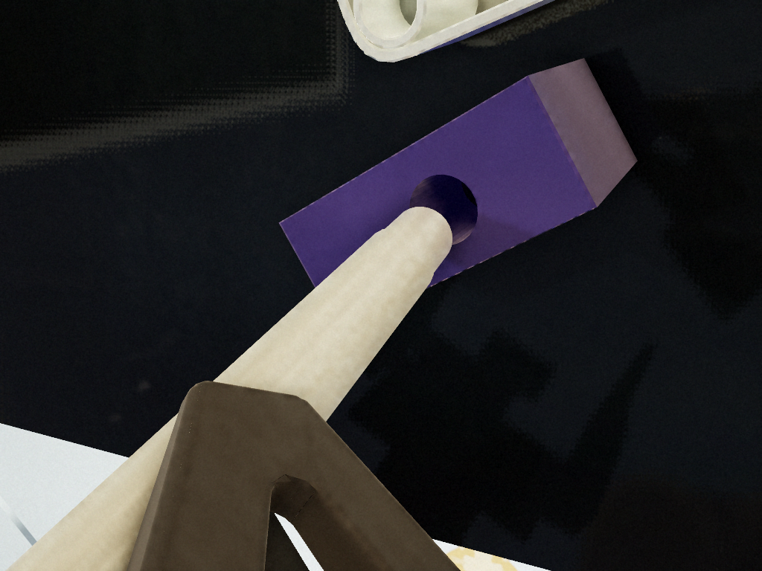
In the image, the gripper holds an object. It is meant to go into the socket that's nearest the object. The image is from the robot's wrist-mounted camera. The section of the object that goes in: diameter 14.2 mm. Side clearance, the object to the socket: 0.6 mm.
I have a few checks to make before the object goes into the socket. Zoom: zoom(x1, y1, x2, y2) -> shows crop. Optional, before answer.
zoom(320, 120, 520, 320)
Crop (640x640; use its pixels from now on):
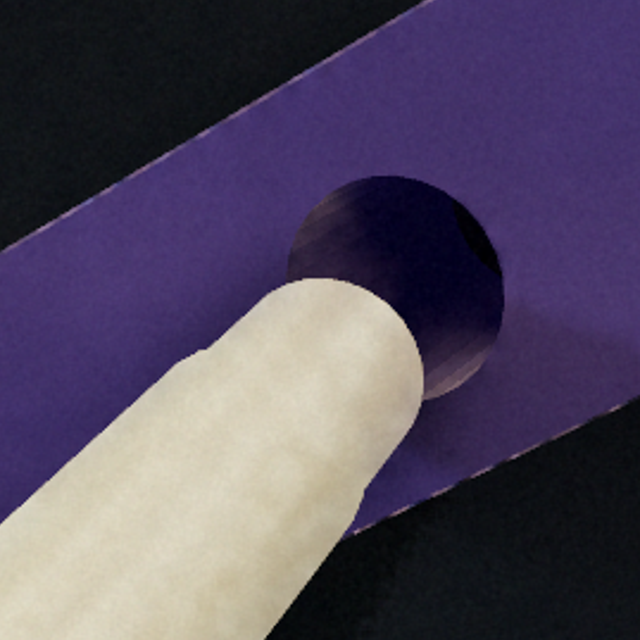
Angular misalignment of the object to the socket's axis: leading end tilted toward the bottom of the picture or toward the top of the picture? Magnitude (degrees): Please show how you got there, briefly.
Leading end at [331, 369]
30 mm back along its center line: [179, 536]
If it were straight, that would be at [133, 502]
The difference has a component of 28.5 px toward the bottom of the picture
At about 17.2 px/mm, that's 28.5 / 17.2 = 1.7 mm
Its tail end leans asin(1.7 / 30) = 3° that way, so its leading end points toward the top of the picture
Answer: 3° up
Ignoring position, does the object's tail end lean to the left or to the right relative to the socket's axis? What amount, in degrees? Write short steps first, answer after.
Leading end at [331, 369]
30 mm back along its center line: [179, 536]
If it were straight, that would be at [133, 502]
The difference has a component of 45.9 px to the right
At about 16.64 px/mm, that's 45.9 / 16.64 = 2.8 mm
Its tail end leans asin(2.8 / 30) = 5° that way, so its leading end points to the left
Answer: 5° right
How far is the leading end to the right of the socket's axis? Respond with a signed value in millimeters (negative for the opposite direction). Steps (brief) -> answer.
Leading end at [331, 369], socket at [393, 290]
Gap along the axis ≈ 8.1 mm
Pushed straight in, it lands at [375, 340]
Its miss has a component of 17.1 px to the left
Scale that way ≈ 14.09 px/mm
Offset = 17.1 / 14.09 = 1.2 mm
Answer: -1.2
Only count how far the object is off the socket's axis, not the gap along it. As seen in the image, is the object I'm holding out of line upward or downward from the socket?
downward
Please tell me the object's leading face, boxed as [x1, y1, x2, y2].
[237, 274, 427, 461]
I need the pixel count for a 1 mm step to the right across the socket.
14.2
